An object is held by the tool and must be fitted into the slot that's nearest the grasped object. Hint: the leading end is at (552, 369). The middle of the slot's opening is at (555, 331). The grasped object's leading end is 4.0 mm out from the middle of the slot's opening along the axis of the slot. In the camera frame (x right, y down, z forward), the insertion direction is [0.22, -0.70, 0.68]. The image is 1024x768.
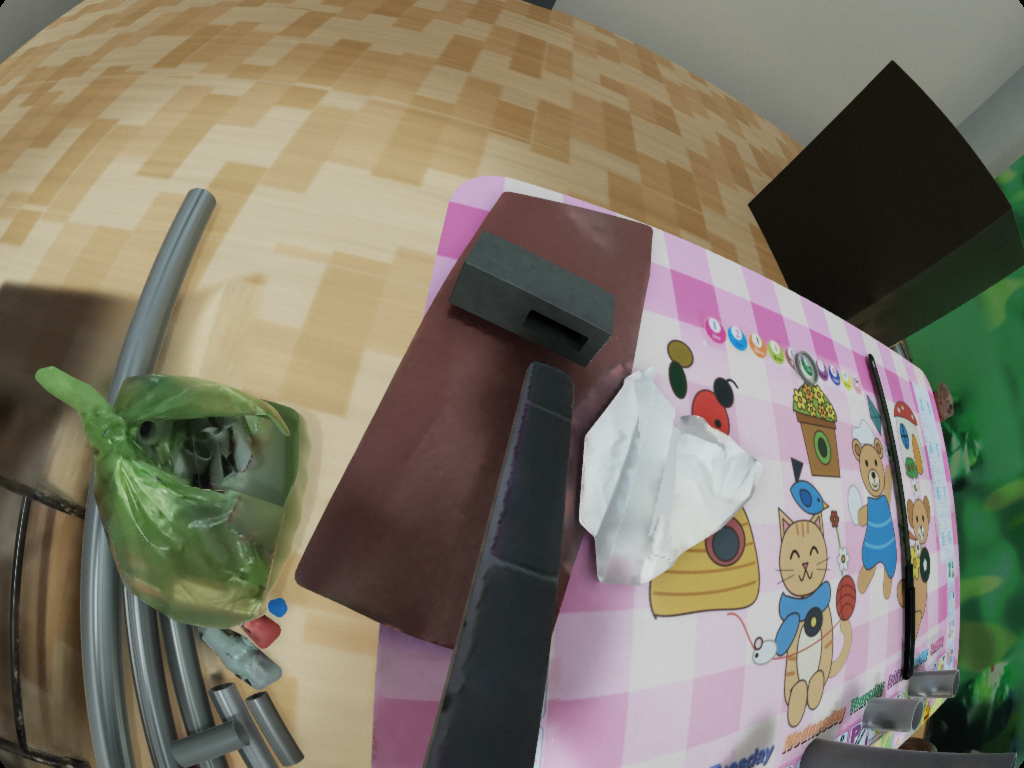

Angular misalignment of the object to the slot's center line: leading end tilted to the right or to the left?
Left
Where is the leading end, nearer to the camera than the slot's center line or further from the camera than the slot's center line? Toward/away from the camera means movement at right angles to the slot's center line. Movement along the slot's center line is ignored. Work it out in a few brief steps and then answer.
Leading end at (552, 369), slot at (555, 331)
Gap along the axis ≈ 4.0 mm
Pushed straight in, it lands at (553, 362)
Its miss has a component of 31.0 px further from the camera
Scale that way ≈ 1.89 px/mm
Offset = 31.0 / 1.89 = 16.4 mm
So: Further
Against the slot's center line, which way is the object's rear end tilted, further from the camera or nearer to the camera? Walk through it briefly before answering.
Leading end at (552, 369)
50 mm back along its center line: (540, 447)
If it were straight, that would be at (528, 473)
The difference has a component of 23.0 px nearer to the camera
At about 1.73 px/mm, that's 23.0 / 1.73 = 13.3 mm
Its rear end leans asin(13.3 / 50) = 15° that way, so its leading end points further from the camera
So: Nearer
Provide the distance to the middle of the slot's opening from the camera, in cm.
16.9 cm
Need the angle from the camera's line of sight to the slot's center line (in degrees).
39°
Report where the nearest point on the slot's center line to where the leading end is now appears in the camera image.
(553, 337)
